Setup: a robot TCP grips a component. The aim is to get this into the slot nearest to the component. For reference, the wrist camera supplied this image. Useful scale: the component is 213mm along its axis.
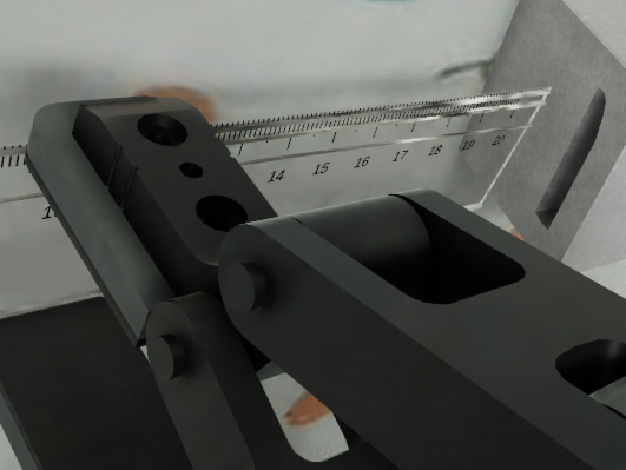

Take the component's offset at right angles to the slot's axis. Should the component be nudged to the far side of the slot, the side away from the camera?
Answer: No

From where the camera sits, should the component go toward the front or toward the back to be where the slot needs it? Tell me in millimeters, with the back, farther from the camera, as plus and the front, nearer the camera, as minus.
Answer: -5.0 mm

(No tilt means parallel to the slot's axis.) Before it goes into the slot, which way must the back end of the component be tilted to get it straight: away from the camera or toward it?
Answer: The back end must be tilted 12° away from the camera.

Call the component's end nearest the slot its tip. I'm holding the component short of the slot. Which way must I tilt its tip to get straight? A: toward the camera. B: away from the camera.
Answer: A

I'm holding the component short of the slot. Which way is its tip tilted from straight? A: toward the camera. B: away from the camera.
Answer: B

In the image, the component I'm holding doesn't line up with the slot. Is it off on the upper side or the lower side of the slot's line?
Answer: upper

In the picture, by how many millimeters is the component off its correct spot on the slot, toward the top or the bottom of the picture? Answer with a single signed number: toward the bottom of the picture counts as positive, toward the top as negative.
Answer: -5.3 mm
